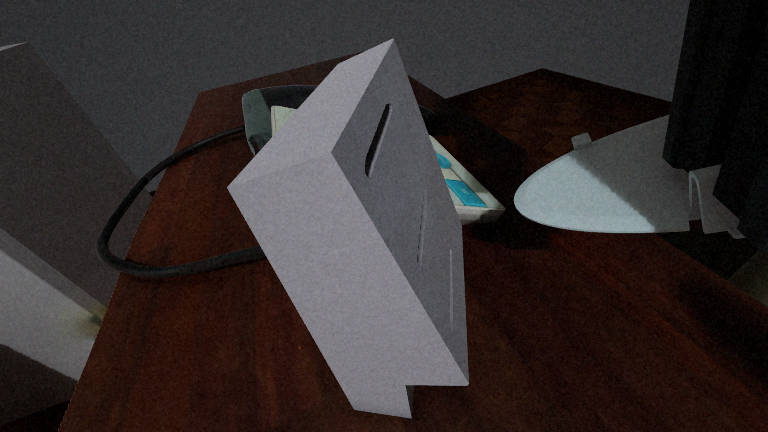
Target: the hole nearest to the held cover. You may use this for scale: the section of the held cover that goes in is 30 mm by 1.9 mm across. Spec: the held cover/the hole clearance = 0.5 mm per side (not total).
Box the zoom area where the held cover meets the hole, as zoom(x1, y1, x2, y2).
zoom(320, 10, 730, 420)
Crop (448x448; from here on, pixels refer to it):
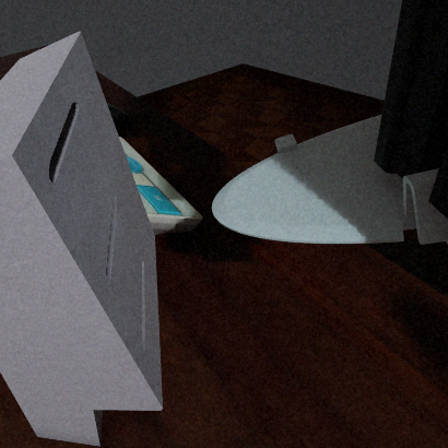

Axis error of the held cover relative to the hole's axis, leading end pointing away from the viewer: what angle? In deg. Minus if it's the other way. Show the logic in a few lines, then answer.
If it were straight, the held cover would be seen about 91° from end-on
It's seen about 81° from end-on
Its rear end leans 91 - 81 = 10° toward the viewer, so its leading end points away from the viewer
Final answer: +10

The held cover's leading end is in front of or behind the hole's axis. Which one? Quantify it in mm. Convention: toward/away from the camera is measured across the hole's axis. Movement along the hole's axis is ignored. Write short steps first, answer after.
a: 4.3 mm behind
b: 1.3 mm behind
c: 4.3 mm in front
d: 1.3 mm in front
Leading end at x=212, y=208, hole at x=112, y=233
Gap along the axis ≈ 22.8 mm
Pushed straight in, it lands at x=116, y=228
Its miss has a component of 4.6 px away from the viewer
Scale that way ≈ 1.06 px/mm
Offset = 4.6 / 1.06 = 4.3 mm
Final answer: a

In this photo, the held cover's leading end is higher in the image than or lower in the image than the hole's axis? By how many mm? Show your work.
Leading end at x=212, y=208, hole at x=112, y=233
Gap along the axis ≈ 22.8 mm
Pushed straight in, it lands at x=116, y=228
Its miss has a component of 4.2 px toward the top of the picture
Scale that way ≈ 4.05 px/mm
Offset = 4.2 / 4.05 = 1.0 mm
Final answer: 1.0 mm higher

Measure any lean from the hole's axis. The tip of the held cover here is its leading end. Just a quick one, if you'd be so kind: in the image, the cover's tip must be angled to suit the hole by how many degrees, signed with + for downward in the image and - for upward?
-2°

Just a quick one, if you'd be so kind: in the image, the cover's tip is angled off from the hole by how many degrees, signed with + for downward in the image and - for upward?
+2°
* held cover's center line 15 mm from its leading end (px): x=289, y=190
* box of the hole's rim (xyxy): [106, 196, 117, 285]
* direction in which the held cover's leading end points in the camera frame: [-0.81, 0.22, 0.54]
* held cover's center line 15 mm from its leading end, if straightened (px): x=288, y=193
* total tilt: 10 deg
